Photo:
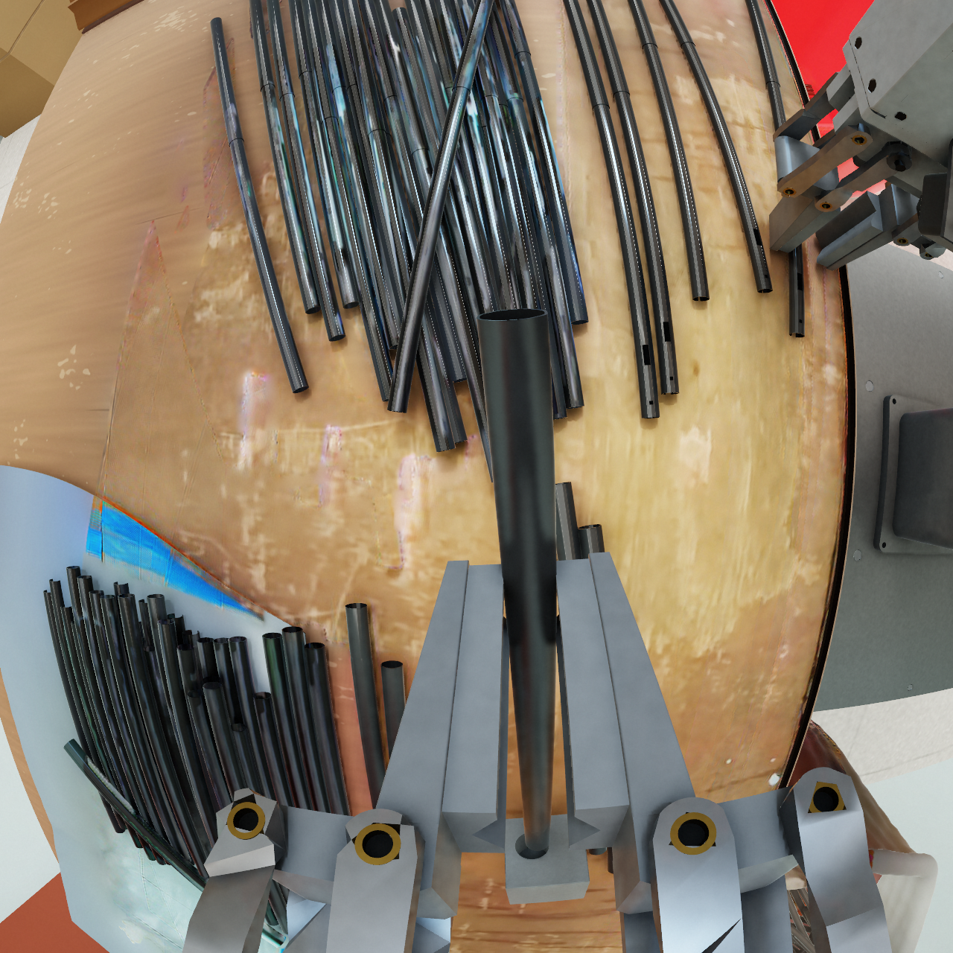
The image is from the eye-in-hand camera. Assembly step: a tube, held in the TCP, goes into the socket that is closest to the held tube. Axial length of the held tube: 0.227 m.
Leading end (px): (537, 841)
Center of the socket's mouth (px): (532, 845)
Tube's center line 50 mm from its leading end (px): (536, 804)
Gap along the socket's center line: 17.8 mm
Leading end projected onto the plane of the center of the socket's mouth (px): (537, 851)
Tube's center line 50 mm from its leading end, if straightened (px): (536, 803)
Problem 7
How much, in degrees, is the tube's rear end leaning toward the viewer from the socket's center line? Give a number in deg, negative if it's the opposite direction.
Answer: 1
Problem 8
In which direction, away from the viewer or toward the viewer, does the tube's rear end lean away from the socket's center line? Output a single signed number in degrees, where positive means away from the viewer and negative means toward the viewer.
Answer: -1
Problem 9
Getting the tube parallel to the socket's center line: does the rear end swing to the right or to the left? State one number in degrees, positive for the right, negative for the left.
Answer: 0
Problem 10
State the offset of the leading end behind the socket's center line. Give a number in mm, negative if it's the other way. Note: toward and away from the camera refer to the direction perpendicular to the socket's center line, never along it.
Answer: -3.9
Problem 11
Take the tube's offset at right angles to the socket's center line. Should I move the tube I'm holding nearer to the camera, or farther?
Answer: I should move it farther.
